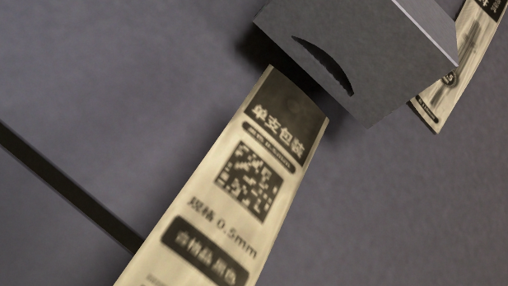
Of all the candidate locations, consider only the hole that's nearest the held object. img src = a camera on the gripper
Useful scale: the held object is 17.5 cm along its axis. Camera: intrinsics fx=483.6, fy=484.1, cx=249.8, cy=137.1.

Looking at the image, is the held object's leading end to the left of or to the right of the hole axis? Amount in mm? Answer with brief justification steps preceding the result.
Leading end at (301, 91), hole at (326, 62)
Gap along the axis ≈ 24.9 mm
Pushed straight in, it lands at (316, 57)
Its miss has a component of 11.7 px to the left
Scale that way ≈ 2.82 px/mm
Offset = 11.7 / 2.82 = 4.1 mm
Answer: Left, 4.1 mm
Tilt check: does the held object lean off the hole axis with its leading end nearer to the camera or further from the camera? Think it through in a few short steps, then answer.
If it were straight, the held object would be seen about 32° from end-on
It's seen about 37° from end-on
Its back end leans 37 - 32 = 5° further from the camera, so its leading end points nearer to the camera
Answer: Nearer
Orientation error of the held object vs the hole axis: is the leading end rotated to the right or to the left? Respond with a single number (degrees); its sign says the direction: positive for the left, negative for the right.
-3
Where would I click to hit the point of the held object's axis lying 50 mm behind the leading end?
(239, 201)
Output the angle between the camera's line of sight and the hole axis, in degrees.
28 degrees
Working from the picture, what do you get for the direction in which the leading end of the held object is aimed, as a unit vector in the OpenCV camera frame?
[0.37, -0.60, 0.71]
